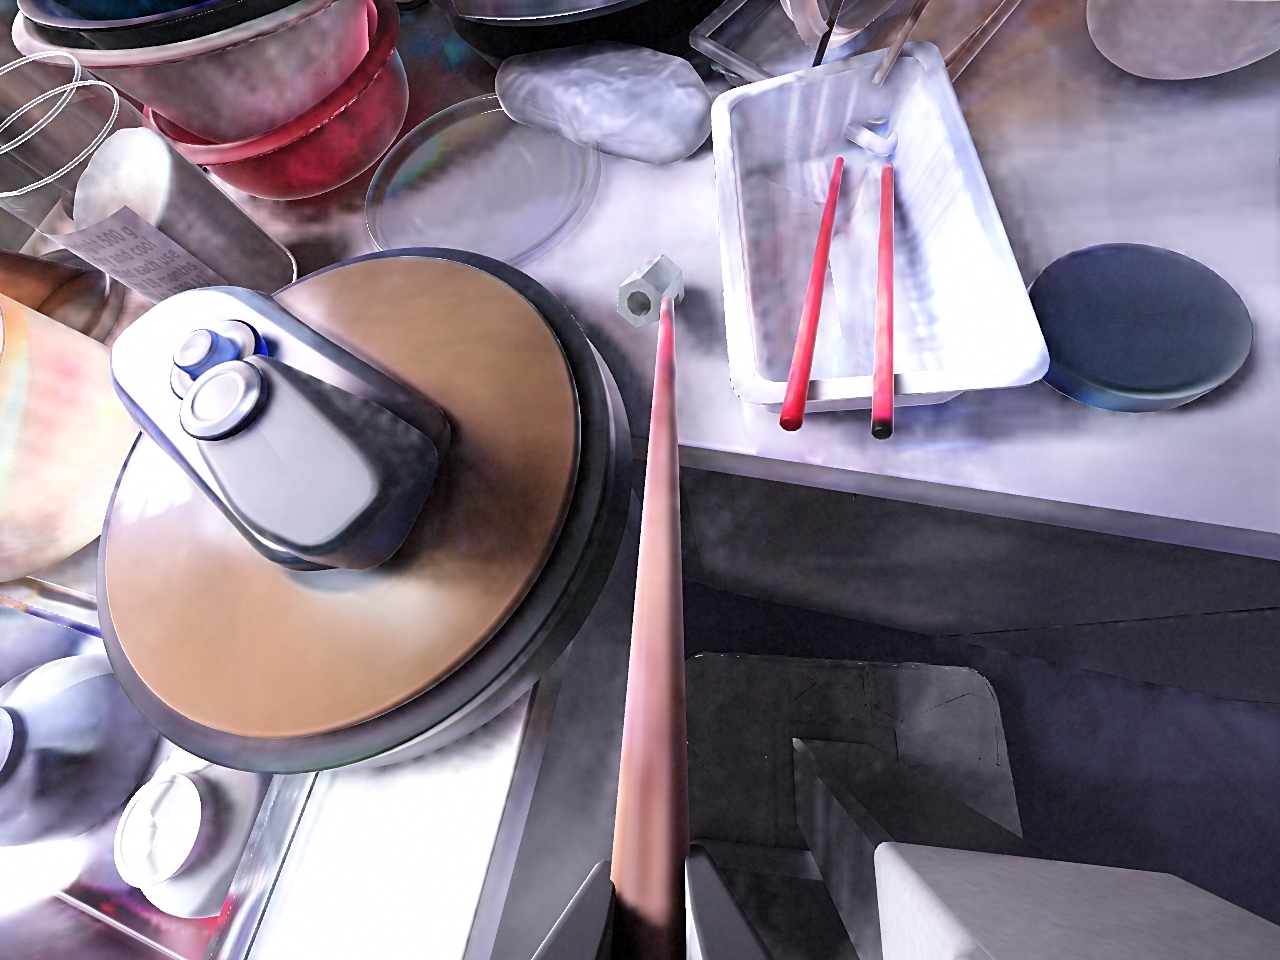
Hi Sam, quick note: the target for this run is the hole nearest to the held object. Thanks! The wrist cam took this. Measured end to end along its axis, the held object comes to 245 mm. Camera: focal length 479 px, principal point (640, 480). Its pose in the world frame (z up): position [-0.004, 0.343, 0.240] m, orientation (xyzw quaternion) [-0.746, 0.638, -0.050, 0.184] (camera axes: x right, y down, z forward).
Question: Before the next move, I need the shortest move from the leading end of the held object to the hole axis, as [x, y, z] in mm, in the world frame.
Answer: [-0.9, 15.6, -2.3]
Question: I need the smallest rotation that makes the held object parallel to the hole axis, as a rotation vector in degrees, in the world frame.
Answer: [-7, 1, -10]
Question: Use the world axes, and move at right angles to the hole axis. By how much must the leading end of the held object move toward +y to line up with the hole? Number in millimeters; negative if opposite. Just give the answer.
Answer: +15.6
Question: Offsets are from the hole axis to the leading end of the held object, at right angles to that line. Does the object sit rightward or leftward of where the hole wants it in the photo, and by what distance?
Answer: Rightward, 15.5 mm
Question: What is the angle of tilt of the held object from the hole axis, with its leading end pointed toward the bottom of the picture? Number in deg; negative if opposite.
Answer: -1
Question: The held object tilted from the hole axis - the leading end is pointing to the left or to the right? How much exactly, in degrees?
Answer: 12° left
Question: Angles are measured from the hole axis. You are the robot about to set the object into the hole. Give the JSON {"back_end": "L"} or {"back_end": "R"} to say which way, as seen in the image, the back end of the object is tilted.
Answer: {"back_end": "R"}
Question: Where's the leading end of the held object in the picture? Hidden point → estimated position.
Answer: (667, 302)
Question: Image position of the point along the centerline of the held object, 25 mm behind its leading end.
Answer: (667, 320)
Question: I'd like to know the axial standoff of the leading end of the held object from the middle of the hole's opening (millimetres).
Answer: 2.8
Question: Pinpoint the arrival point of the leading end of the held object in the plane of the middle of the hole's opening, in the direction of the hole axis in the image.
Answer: (668, 300)
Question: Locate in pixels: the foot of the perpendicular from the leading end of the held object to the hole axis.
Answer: (637, 305)
